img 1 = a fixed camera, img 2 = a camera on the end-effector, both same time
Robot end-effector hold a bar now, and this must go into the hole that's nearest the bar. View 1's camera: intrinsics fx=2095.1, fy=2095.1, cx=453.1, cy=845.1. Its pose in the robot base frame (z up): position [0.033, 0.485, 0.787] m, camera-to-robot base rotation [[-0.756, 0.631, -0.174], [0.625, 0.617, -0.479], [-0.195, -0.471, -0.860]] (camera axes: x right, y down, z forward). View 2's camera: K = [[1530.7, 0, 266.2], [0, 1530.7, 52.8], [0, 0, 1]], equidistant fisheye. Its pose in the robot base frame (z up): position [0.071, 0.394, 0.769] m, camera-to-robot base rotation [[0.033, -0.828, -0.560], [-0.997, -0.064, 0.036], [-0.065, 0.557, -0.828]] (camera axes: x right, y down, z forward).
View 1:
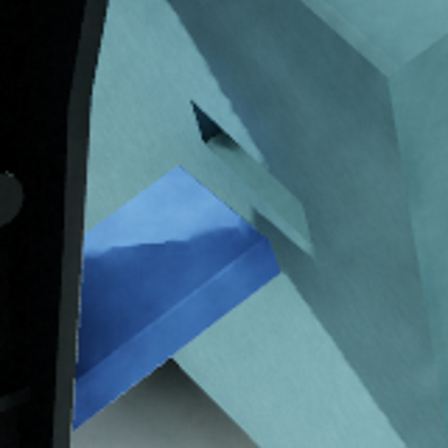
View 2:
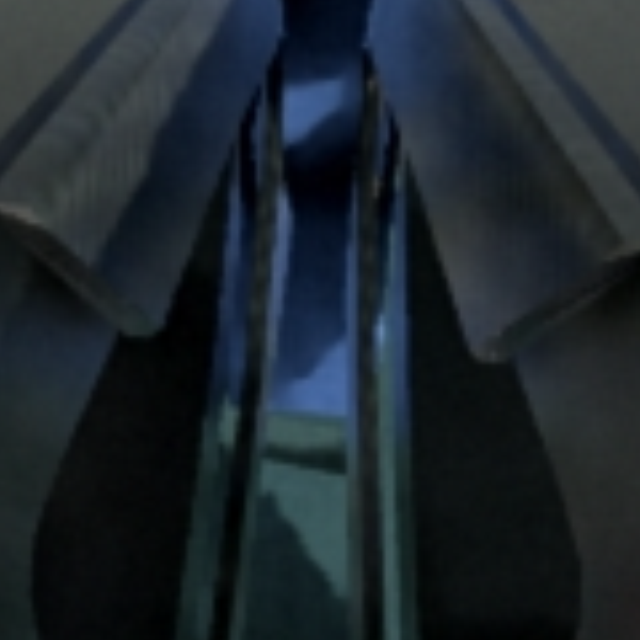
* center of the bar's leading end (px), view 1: (231, 217)
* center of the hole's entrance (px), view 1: (251, 172)
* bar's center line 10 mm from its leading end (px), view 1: (98, 315)
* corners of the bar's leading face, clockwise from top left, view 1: (178, 163), (270, 235), (284, 272), (193, 200)
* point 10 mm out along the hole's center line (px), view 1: (116, 272)
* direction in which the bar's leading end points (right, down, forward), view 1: [0.75, -0.63, 0.19]
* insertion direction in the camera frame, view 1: [0.76, -0.63, 0.17]
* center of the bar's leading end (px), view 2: (302, 397)
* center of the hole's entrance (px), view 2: (292, 443)
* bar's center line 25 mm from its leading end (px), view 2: (318, 89)
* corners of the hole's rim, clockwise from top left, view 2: (222, 407), (376, 436), (365, 480), (207, 448)
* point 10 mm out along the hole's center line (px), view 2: (299, 335)
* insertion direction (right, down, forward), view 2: [-0.03, 0.83, 0.56]
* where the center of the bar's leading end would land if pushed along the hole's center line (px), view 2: (300, 418)
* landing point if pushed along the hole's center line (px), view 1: (257, 197)
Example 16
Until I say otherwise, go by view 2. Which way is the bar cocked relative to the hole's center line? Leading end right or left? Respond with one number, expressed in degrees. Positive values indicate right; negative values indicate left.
1
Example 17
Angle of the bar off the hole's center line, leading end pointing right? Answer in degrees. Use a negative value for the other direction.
1
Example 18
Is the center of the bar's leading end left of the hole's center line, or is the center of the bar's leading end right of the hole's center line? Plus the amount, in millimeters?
right, 0.4 mm
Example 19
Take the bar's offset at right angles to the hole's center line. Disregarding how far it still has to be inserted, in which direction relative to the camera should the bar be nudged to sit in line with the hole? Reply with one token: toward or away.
toward
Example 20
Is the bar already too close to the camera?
No
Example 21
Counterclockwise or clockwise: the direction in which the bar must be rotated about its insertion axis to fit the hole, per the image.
clockwise
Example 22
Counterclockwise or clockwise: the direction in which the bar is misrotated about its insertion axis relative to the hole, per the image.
counterclockwise
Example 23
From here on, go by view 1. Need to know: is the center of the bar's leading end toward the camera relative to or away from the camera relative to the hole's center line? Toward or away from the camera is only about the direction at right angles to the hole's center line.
away
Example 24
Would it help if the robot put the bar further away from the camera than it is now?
No
